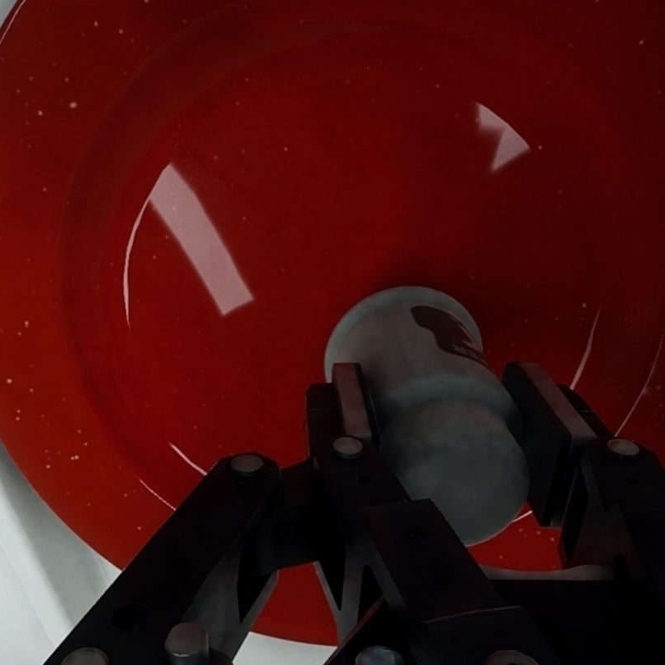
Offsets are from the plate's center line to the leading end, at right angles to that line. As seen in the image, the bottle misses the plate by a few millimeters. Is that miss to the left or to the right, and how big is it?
To the right, 18.9 mm

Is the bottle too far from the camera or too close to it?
Too far from the camera, by 2.6 mm.

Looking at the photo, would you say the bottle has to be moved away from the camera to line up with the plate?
No

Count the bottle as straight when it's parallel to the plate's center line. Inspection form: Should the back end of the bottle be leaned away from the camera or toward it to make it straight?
The back end should be leaned 3° toward the camera.

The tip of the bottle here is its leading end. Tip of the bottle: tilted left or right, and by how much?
Left by 7°

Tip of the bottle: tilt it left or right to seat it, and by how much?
Right by 7°

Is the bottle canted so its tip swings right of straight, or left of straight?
Left
